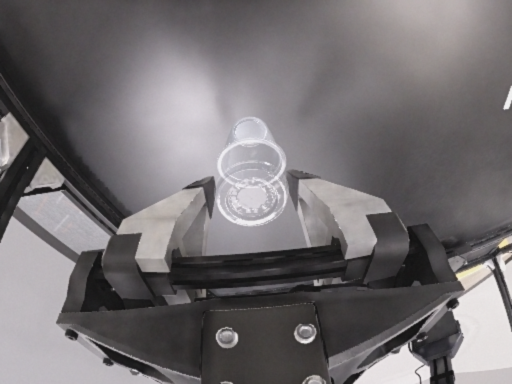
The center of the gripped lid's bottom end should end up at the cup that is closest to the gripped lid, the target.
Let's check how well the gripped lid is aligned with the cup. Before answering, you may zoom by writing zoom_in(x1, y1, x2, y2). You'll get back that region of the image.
zoom_in(160, 80, 300, 220)
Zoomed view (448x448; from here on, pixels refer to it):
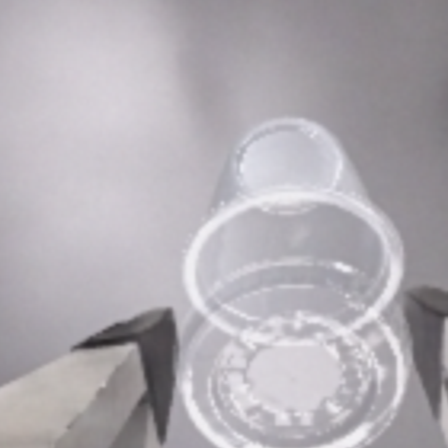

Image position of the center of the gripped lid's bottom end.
x=293, y=362

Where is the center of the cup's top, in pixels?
x=293, y=275

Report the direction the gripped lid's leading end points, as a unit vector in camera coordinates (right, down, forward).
[-0.06, -0.58, 0.81]

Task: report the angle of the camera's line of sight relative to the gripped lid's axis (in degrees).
36°

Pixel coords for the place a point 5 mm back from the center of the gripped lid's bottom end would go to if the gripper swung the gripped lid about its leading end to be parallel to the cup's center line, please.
x=294, y=382

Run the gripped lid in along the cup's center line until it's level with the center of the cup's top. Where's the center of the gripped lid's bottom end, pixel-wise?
x=290, y=319

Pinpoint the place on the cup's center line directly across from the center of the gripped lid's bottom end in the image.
x=296, y=319

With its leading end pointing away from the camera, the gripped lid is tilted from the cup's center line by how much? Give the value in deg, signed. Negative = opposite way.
15

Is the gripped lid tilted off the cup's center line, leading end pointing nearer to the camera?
no

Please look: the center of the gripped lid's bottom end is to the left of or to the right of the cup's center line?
left

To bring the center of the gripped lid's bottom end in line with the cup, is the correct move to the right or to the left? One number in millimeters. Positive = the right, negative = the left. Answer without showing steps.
1.2

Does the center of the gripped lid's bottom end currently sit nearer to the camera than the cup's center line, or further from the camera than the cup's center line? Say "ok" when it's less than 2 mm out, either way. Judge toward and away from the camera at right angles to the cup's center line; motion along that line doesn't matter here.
further
